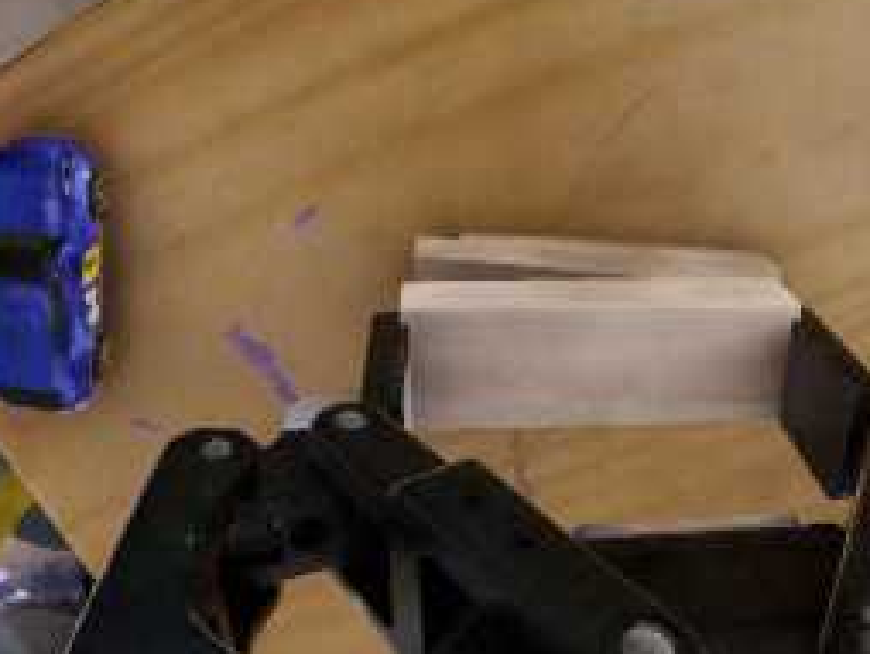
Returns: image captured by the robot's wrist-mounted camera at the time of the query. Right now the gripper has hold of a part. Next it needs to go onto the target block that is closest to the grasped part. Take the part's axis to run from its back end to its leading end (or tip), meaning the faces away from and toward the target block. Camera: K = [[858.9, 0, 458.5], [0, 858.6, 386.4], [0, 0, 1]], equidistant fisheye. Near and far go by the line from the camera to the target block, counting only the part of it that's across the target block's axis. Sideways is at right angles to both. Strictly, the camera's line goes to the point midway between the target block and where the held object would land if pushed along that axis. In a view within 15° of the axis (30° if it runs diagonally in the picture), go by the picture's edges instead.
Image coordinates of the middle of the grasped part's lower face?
x=592, y=336

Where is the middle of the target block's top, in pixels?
x=587, y=326

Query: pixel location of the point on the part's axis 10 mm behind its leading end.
x=601, y=357

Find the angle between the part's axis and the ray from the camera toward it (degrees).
26

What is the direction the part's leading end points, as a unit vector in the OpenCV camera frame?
[-0.03, -0.46, 0.89]

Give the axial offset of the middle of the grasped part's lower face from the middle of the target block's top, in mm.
10.0

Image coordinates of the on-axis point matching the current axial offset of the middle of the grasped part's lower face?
x=595, y=345

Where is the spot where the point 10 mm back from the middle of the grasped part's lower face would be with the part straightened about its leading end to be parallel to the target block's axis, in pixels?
x=601, y=356

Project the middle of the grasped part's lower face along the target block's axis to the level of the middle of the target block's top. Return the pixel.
x=585, y=317

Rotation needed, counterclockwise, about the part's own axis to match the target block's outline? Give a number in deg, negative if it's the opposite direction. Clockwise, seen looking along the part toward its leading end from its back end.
-6

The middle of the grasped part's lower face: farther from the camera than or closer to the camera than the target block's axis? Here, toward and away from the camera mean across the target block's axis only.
Closer

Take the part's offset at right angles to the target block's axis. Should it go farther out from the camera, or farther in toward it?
Farther out from the camera, 2.0 mm.
